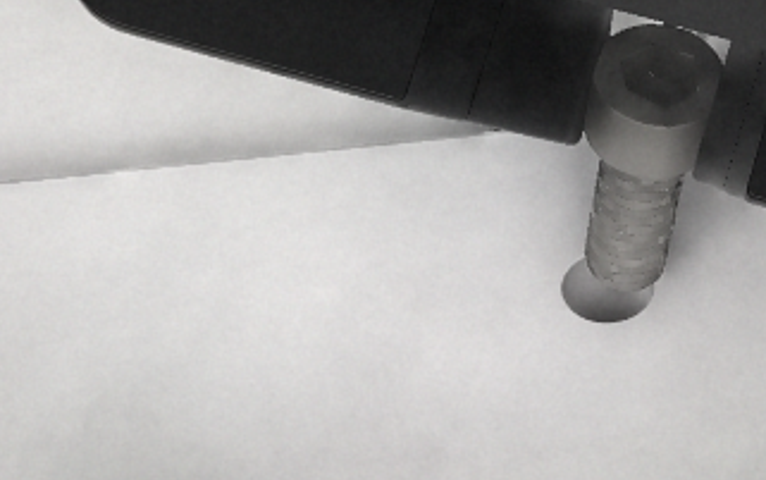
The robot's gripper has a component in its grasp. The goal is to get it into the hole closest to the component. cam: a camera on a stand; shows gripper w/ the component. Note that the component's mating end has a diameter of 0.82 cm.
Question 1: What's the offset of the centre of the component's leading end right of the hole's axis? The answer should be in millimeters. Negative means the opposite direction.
1.8
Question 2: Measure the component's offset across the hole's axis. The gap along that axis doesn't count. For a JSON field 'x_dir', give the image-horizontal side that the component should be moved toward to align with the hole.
left
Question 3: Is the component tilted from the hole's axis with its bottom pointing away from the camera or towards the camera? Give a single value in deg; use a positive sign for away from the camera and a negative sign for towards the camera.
2.9
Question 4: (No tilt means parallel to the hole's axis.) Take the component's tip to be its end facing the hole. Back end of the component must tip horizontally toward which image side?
Left
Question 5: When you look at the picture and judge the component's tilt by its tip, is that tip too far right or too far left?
The tip is too far left.
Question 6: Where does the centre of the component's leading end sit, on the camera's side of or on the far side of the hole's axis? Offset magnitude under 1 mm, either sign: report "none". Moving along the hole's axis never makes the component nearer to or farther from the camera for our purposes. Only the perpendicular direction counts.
Far side
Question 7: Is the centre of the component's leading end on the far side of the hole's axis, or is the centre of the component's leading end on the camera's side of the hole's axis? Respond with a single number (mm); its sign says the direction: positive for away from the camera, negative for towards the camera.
3.0
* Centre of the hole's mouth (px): (607, 286)
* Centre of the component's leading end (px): (624, 258)
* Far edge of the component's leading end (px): (623, 225)
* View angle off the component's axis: 38.3°
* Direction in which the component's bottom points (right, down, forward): [-0.07, 0.59, 0.80]
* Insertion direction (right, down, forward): [0.07, 0.63, 0.77]
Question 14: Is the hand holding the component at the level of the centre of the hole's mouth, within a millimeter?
Yes
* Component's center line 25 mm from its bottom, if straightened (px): (618, 86)
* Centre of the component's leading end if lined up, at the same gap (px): (607, 282)
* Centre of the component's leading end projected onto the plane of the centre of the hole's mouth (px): (624, 262)
